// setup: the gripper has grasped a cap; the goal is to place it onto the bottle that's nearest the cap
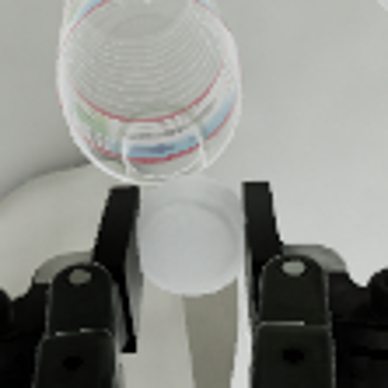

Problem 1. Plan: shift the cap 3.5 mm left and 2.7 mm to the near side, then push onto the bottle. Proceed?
No. Tilt the cap's back end 6 deg right and 5 deg to the far side, pivoting on its leading end. Then make that move, and slide it straight on.

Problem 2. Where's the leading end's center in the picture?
(191,224)

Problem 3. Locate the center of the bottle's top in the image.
(165,164)

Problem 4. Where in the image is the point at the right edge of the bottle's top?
(205,156)

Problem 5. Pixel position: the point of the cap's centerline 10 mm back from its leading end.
(191,246)

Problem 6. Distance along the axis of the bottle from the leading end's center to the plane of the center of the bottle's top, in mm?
26.9 mm

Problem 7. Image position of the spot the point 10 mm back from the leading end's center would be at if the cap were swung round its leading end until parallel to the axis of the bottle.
(196,248)

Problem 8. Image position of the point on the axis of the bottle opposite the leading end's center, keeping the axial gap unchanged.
(175,218)

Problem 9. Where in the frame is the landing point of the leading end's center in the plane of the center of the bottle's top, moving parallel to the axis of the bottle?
(179,170)
